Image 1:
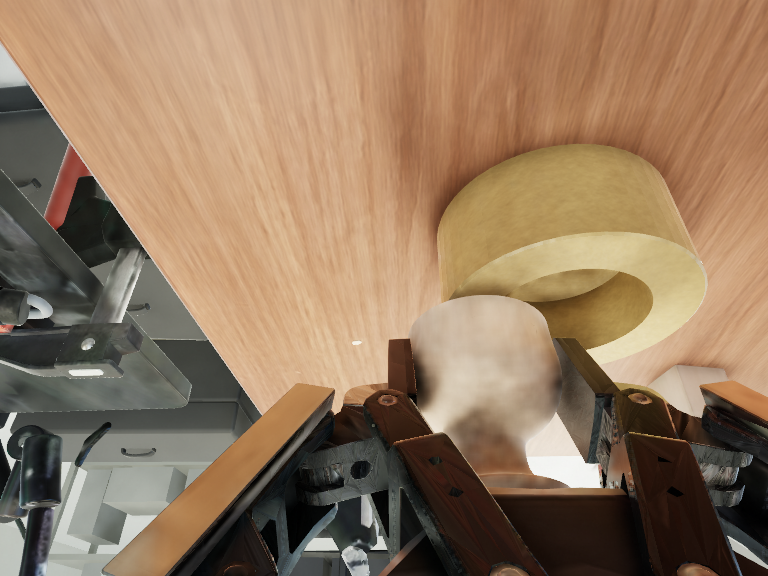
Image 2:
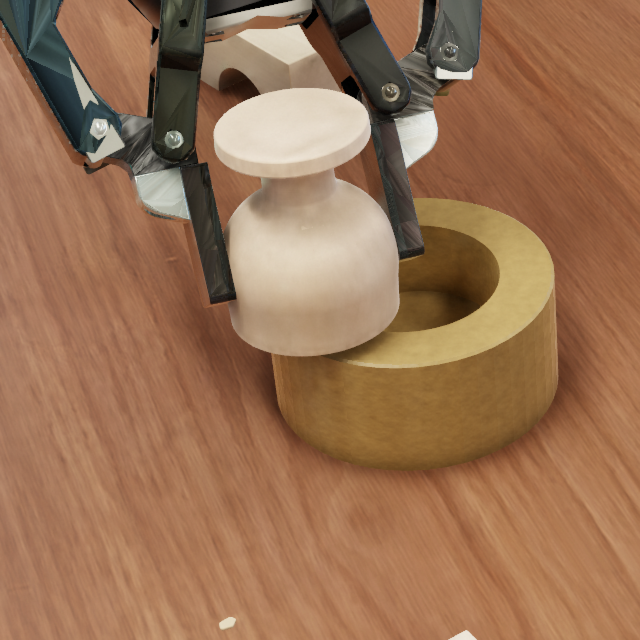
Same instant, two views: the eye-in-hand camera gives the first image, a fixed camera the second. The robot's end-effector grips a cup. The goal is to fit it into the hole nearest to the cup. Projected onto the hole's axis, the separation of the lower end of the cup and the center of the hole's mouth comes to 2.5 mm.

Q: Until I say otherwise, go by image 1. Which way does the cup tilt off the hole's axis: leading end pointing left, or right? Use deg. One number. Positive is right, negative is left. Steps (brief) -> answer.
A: Leading end at (476, 336)
30 mm back along its center line: (486, 420)
If it were straight, that would be at (486, 422)
The difference has a component of 1.4 px right
At about 3.36 px/mm, that's 1.4 / 3.36 = 0.4 mm
Its tail end leans asin(0.4 / 30) = 1° that way, so its leading end points left
=> -1

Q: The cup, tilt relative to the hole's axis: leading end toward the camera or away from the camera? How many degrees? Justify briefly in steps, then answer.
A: Leading end at (476, 336)
30 mm back along its center line: (486, 420)
If it were straight, that would be at (486, 422)
The difference has a component of 2.1 px toward the camera
At about 1.28 px/mm, that's 2.1 / 1.28 = 1.6 mm
Its tail end leans asin(1.6 / 30) = 3° that way, so its leading end points away from the camera
=> away, 3°

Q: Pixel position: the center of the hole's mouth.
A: (567, 316)

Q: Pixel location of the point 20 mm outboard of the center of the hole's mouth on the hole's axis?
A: (581, 372)

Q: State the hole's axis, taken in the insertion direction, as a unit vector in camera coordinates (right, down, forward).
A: [0.01, -0.81, 0.58]

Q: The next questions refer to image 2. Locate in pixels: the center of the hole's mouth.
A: (408, 277)

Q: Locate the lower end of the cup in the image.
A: (315, 309)

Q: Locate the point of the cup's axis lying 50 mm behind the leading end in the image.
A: (294, 149)

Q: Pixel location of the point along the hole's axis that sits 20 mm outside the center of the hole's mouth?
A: (402, 217)

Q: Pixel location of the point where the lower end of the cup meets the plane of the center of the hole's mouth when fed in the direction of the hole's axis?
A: (316, 316)

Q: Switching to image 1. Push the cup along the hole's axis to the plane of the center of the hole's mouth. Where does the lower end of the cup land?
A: (475, 330)
